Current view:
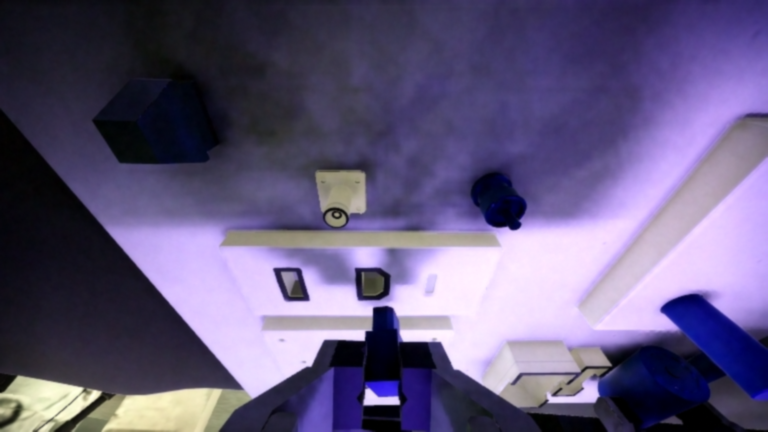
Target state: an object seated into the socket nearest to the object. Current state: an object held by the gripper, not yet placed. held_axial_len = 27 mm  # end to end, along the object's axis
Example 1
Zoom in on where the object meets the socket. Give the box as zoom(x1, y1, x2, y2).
zoom(290, 250, 460, 420)
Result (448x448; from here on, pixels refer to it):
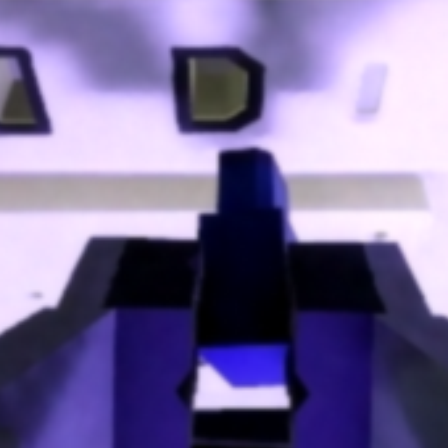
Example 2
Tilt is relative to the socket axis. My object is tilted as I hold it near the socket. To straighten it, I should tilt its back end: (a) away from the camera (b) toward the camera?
b
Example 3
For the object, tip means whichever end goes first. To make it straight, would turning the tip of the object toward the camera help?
No
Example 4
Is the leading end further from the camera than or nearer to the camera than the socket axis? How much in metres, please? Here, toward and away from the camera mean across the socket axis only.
0.0047 m further
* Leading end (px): (256, 172)
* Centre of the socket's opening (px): (218, 92)
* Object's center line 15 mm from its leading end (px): (256, 271)
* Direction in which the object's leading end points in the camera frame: [0.01, -0.67, 0.74]
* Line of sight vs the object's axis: 65°
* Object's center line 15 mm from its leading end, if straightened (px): (258, 267)
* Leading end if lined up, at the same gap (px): (216, 156)
